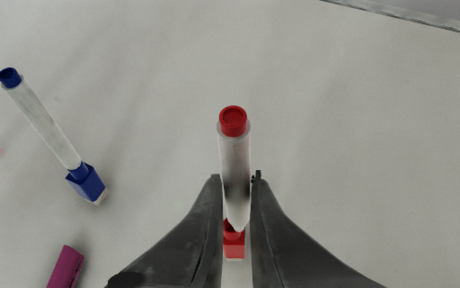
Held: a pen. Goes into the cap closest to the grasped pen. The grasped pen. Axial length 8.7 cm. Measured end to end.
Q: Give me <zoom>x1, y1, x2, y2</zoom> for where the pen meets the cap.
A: <zoom>170, 180, 270, 280</zoom>
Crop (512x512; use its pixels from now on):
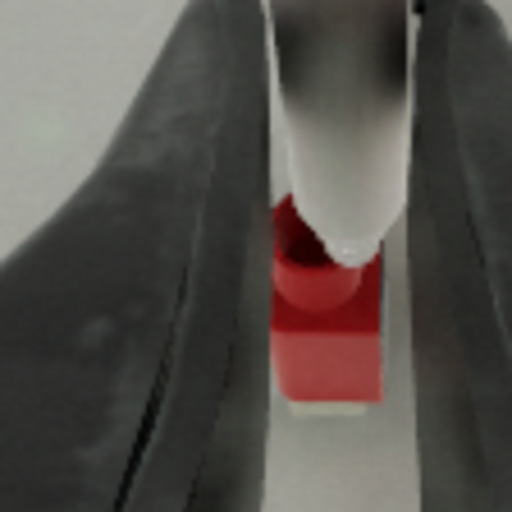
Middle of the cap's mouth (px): (312, 229)
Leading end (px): (353, 255)
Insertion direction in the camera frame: [0.05, 0.54, 0.84]
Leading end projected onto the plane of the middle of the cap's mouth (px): (358, 317)
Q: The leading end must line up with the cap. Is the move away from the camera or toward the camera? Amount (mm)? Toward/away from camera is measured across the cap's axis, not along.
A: Away, 9.1 mm
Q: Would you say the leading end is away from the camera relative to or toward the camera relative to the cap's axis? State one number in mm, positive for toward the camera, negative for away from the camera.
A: 9.1
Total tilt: 1 deg
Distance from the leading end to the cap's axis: 9.8 mm
